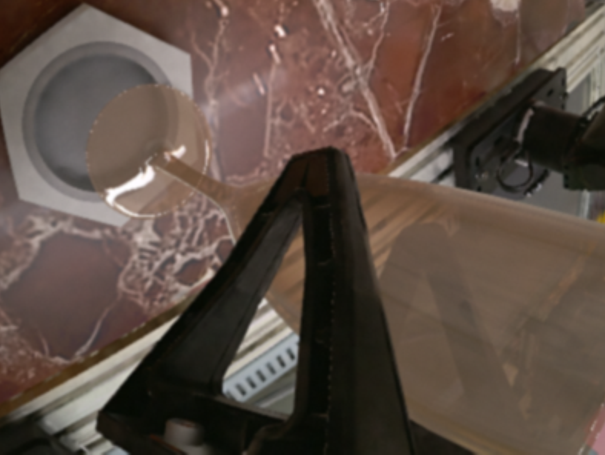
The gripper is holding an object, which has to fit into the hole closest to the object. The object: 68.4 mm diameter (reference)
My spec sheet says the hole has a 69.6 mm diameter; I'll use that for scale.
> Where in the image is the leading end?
(151, 152)

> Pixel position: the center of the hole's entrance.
(102, 125)

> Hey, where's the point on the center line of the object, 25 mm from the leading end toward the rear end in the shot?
(171, 165)

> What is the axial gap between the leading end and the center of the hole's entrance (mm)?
6.9

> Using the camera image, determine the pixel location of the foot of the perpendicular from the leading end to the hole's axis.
(105, 129)

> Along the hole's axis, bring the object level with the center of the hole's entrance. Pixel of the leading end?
(147, 148)

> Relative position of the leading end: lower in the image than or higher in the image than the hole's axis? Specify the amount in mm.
16.9 mm lower

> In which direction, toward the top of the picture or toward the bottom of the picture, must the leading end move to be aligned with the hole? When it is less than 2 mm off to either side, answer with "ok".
Up

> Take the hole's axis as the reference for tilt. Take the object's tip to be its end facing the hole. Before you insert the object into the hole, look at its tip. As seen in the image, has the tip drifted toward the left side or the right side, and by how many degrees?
The left side, 6 degrees

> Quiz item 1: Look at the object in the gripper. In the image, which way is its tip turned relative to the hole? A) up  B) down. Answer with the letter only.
B

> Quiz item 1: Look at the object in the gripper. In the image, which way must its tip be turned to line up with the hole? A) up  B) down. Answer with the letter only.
A

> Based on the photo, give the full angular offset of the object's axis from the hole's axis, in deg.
8
